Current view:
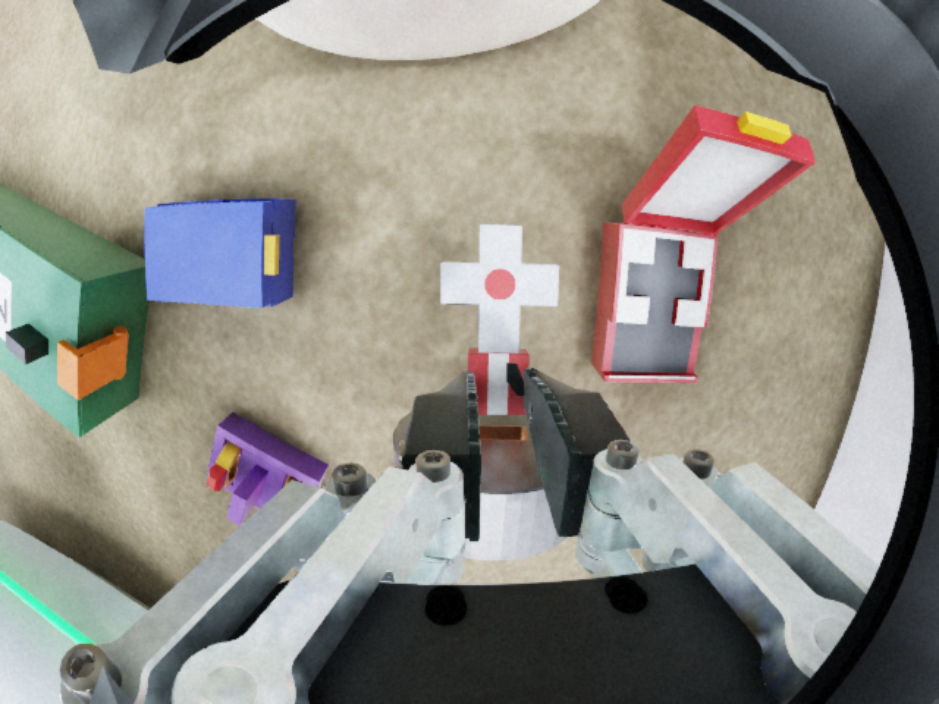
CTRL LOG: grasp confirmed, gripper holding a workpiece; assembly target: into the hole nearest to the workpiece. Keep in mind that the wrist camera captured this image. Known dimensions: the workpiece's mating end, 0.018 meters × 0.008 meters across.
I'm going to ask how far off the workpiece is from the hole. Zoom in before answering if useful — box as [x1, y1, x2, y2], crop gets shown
[290, 140, 640, 490]
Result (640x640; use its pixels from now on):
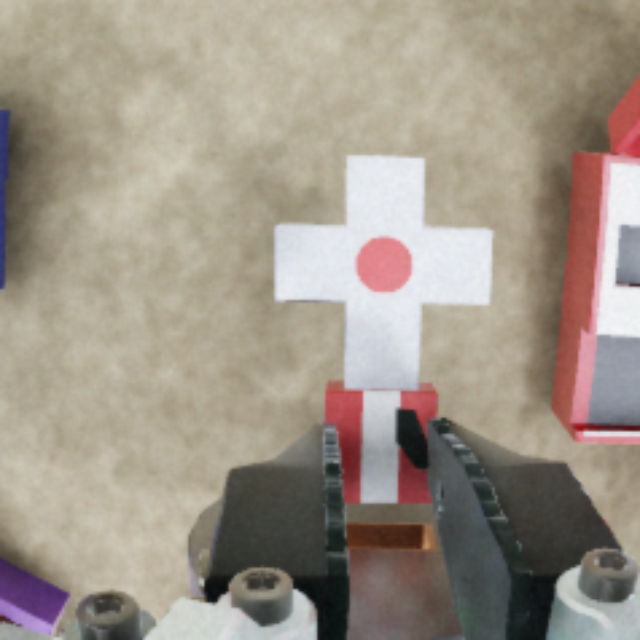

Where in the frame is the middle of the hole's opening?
[373, 535]

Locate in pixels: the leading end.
[377, 494]

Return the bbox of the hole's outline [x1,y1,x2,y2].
[319, 522, 429, 548]

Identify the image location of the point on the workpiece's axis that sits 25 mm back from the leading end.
[381, 350]

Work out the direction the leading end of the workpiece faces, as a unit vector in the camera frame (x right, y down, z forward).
[-0.01, 0.97, 0.24]

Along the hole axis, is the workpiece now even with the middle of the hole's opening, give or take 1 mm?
No

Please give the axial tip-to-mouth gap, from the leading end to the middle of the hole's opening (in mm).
8.1

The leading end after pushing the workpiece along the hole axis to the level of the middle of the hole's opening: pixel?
[375, 536]

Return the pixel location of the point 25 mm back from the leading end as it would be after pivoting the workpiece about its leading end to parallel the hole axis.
[385, 352]

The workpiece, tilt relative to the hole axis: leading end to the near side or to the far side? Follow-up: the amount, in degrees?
4 degrees to the near side

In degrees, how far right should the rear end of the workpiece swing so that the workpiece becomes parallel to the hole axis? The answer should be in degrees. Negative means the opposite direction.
+1

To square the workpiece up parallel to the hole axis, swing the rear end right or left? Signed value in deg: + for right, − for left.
+1
